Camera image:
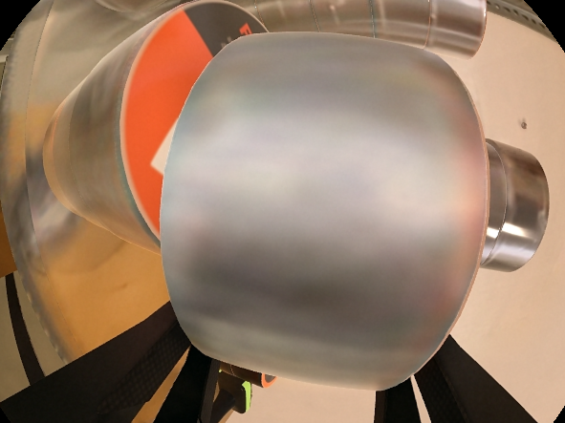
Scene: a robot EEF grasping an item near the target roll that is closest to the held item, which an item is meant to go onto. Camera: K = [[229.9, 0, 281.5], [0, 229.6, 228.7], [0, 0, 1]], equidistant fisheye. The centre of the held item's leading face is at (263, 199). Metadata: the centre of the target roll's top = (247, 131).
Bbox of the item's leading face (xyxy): [155, 35, 293, 356]
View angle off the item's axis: 74°
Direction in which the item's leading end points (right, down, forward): [-0.97, -0.15, 0.18]
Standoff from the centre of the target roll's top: 13.5 mm
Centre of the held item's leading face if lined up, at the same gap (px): (274, 131)
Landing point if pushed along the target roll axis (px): (237, 196)
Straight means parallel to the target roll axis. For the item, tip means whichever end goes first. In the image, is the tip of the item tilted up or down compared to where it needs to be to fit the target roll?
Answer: up
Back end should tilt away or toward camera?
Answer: toward
